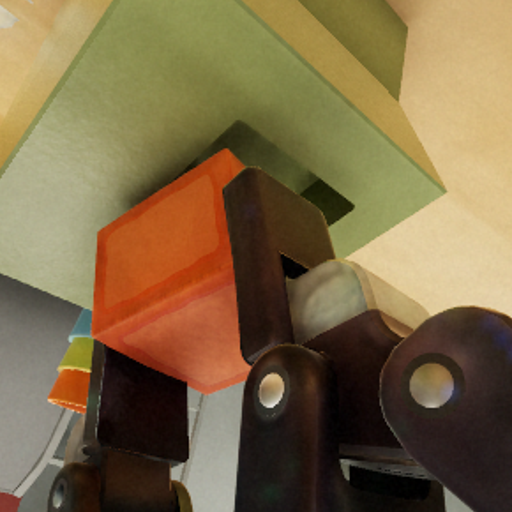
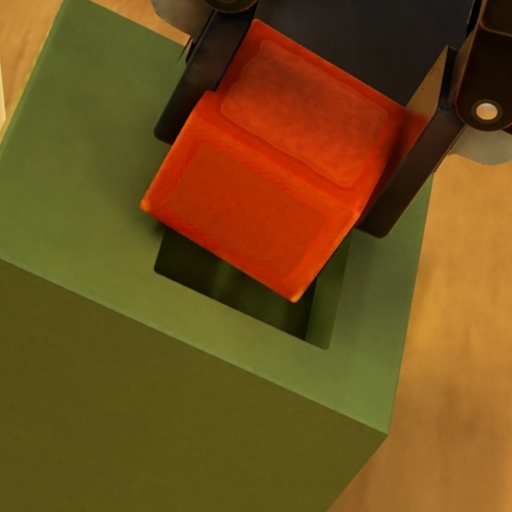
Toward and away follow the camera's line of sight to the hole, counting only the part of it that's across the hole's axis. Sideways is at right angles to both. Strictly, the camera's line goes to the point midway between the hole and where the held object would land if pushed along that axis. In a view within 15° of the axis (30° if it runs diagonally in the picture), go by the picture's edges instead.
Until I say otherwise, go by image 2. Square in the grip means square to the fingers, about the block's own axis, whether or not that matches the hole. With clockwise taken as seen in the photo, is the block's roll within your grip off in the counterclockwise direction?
No

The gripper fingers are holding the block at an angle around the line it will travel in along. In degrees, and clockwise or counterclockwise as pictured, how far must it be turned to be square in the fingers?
11 degrees, counterclockwise

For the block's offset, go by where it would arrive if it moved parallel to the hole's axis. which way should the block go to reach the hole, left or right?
right

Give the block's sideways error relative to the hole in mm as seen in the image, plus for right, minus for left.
-6.4 mm

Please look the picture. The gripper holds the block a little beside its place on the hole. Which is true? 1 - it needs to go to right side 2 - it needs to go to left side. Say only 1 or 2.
1

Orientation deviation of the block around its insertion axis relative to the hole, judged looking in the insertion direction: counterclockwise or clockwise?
clockwise

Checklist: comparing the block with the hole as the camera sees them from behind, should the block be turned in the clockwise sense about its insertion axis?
No

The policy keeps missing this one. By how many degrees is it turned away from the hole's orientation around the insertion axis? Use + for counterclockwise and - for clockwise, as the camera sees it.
-10°

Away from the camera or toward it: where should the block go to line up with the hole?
Toward it

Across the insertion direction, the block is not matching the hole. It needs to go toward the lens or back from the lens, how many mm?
Toward the lens, 4.2 mm.

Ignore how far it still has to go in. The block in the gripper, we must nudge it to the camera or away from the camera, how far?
To the camera, 4.2 mm.

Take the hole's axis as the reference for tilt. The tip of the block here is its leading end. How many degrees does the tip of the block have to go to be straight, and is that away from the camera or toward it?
3°, toward the camera

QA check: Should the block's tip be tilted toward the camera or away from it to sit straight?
The tip should be tilted 3° toward the camera.

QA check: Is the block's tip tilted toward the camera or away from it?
The tip is tilted 3° away from the camera.
